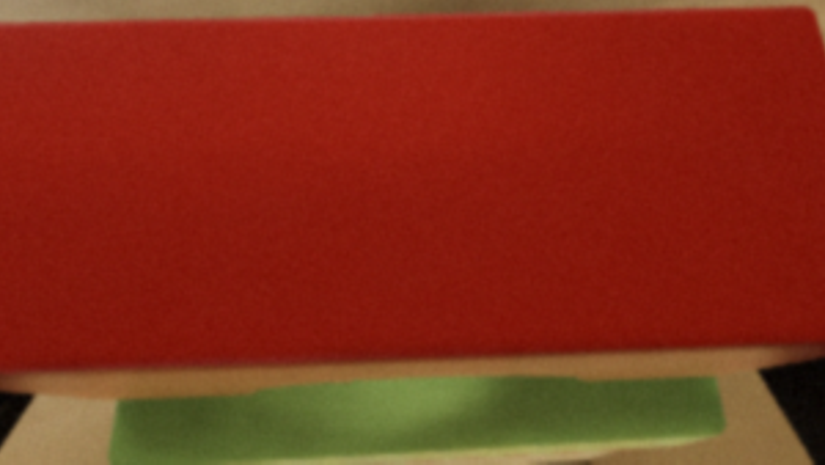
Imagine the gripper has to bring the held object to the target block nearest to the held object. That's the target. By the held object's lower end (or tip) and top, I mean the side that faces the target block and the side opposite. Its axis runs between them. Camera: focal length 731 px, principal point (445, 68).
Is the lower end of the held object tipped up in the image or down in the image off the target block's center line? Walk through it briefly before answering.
Lower end at (416, 260)
30 mm back along its center line: (410, 166)
If it were straight, that would be at (411, 131)
The difference has a component of 34.3 px down in the image
At about 13.76 px/mm, that's 34.3 / 13.76 = 2.5 mm
Its top leans asin(2.5 / 30) = 5° that way, so its lower end points up in the image
Final answer: up
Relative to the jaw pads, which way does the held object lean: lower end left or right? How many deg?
0 degrees
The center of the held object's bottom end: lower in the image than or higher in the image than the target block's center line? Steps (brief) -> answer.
Lower end at (416, 260), target block at (418, 291)
Gap along the axis ≈ 3.8 mm
Pushed straight on, it lands at (416, 271)
Its miss has a component of 20.4 px up in the image
Scale that way ≈ 9.49 px/mm
Offset = 20.4 / 9.49 = 2.1 mm
Final answer: higher
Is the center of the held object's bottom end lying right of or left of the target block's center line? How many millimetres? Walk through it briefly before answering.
Lower end at (416, 260), target block at (418, 291)
Gap along the axis ≈ 3.8 mm
Pushed straight on, it lands at (416, 271)
Its miss has a component of 2.2 px left
Scale that way ≈ 9.42 px/mm
Offset = 2.2 / 9.42 = 0.2 mm
Final answer: left, 0.2 mm
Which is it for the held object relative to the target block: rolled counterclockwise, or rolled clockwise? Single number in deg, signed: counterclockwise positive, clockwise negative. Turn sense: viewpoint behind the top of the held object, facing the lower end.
-1
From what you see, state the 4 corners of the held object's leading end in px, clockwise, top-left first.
(136, 157), (683, 142), (728, 375), (98, 401)
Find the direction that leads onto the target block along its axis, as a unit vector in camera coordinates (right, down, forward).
[-0.02, 0.51, 0.86]
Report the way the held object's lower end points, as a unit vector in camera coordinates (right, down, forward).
[-0.02, 0.44, 0.90]
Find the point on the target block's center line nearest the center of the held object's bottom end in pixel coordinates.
(418, 281)
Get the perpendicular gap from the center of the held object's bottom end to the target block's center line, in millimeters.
2.2 mm
